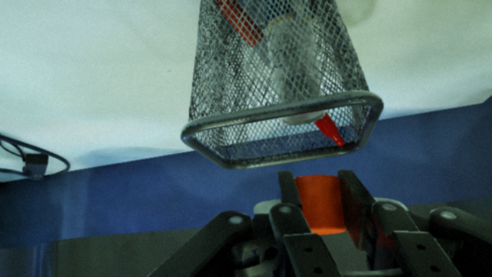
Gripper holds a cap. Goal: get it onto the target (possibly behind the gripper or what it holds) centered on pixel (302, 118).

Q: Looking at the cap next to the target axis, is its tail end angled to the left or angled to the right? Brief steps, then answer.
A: Leading end at (312, 181)
20 mm back along its center line: (316, 221)
If it were straight, that would be at (319, 221)
The difference has a component of 2.4 px to the left
At about 2.07 px/mm, that's 2.4 / 2.07 = 1.2 mm
Its tail end leans asin(1.2 / 20) = 3° that way, so its leading end points to the right
=> left
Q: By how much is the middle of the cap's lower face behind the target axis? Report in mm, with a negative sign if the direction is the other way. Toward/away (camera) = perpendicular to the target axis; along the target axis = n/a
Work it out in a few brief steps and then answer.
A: Leading end at (312, 181), target at (302, 118)
Gap along the axis ≈ 33.3 mm
Pushed straight on, it lands at (303, 120)
Its miss has a component of 2.3 px away from the viewer
Scale that way ≈ 0.6 px/mm
Offset = 2.3 / 0.6 = 3.8 mm
=> 3.8
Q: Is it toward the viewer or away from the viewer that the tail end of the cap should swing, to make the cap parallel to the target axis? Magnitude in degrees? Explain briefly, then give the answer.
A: If it were straight, the cap would be seen about 82° from end-on
It's seen about 76° from end-on
Its tail end leans 82 - 76 = 6° toward the viewer, so its leading end points away from the viewer
=> 6° away
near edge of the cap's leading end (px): (311, 174)
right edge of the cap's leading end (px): (340, 179)
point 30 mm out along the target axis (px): (311, 173)
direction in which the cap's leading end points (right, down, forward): [-0.02, -0.93, 0.37]
